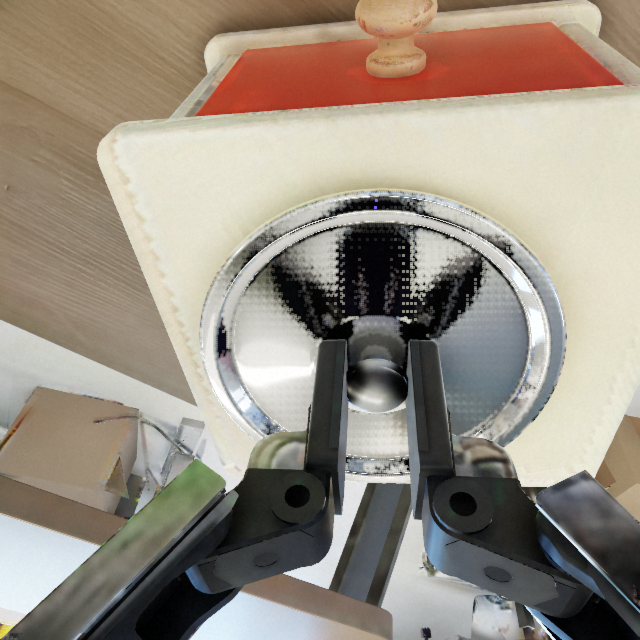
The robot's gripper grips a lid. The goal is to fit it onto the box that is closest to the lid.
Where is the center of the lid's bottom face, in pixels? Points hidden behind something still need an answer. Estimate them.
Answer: [375, 358]
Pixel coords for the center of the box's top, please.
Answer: [400, 356]
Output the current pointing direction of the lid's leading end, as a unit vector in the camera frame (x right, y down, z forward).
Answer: [0.09, -0.55, 0.83]
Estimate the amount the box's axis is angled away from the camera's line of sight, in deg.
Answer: 46 degrees
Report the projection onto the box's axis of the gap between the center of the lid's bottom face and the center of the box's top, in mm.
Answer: 12.9 mm
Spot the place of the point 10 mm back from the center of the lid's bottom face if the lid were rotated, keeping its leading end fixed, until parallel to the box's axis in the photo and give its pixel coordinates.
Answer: [375, 384]
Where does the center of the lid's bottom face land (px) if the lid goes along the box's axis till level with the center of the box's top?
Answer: [375, 327]
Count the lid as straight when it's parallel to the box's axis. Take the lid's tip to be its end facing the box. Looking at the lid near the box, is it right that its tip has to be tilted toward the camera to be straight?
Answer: Yes
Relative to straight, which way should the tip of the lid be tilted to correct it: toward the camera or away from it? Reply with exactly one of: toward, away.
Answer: toward
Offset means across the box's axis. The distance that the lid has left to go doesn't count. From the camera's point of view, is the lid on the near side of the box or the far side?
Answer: The near side.
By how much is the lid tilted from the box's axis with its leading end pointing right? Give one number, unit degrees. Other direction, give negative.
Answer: -1
